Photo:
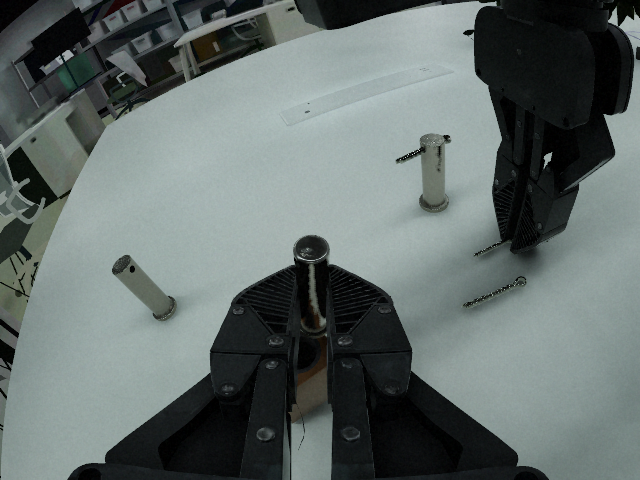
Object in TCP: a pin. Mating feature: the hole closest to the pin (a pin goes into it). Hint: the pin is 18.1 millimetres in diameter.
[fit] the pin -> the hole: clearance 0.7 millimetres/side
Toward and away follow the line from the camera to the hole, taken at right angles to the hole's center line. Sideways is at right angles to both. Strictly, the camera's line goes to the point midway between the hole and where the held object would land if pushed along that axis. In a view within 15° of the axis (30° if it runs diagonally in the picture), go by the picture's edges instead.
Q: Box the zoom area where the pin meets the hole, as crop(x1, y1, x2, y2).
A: crop(220, 240, 380, 400)
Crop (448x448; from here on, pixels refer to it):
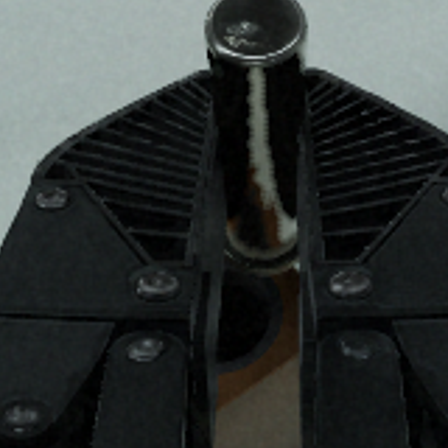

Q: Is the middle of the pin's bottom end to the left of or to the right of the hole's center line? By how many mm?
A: Right, 15.1 mm

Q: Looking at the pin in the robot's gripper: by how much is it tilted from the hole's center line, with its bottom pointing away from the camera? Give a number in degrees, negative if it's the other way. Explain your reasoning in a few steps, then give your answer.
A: Bottom at (263, 234)
50 mm back along its center line: (257, 80)
If it were straight, that would be at (177, 73)
The difference has a component of 41.2 px nearer to the camera
At about 5.17 px/mm, that's 41.2 / 5.17 = 8.0 mm
Its rear end leans asin(8.0 / 50) = 9° that way, so its bottom points further from the camera
So: 9

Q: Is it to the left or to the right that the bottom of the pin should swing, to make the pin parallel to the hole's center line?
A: Right

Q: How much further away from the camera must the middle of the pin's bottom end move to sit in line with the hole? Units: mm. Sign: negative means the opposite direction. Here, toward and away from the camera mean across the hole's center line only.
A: -6.5

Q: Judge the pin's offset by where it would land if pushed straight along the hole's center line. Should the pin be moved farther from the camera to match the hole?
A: No

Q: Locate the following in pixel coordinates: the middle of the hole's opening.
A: (221, 315)

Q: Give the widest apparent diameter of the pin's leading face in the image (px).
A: 96 px

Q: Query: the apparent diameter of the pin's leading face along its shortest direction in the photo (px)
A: 85 px

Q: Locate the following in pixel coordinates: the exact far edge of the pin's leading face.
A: (240, 197)

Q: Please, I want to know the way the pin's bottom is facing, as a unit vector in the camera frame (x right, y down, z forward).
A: [0.00, 0.65, 0.76]

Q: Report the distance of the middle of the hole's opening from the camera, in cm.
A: 17.8 cm

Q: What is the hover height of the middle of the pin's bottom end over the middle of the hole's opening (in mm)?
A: 6.5 mm

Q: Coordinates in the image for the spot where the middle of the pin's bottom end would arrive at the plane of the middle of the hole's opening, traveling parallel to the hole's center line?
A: (272, 249)
